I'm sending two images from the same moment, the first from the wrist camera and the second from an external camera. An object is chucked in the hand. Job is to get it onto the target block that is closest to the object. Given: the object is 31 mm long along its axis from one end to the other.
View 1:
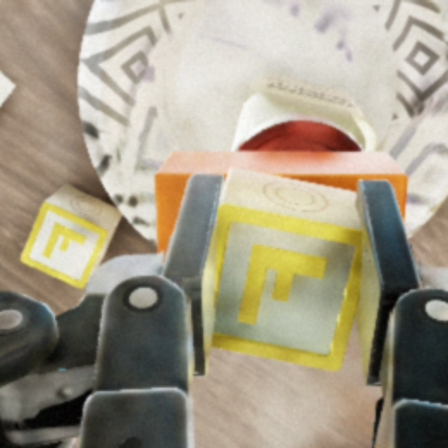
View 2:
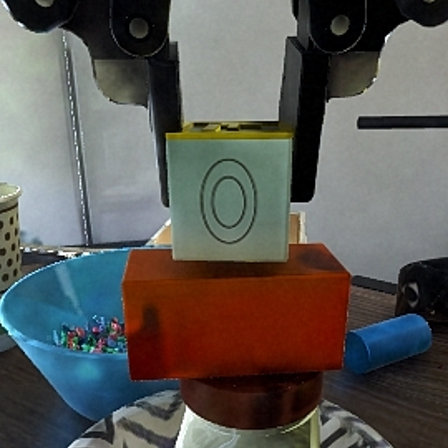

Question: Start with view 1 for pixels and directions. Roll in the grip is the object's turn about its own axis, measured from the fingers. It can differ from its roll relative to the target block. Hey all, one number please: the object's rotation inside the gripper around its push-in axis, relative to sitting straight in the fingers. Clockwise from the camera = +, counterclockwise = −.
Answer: 9.6°
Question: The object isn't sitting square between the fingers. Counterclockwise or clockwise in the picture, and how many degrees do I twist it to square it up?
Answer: Counterclockwise, 9.6°
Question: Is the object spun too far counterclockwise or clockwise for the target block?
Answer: Clockwise
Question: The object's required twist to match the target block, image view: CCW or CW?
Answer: CCW
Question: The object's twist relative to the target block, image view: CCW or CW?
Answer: CW
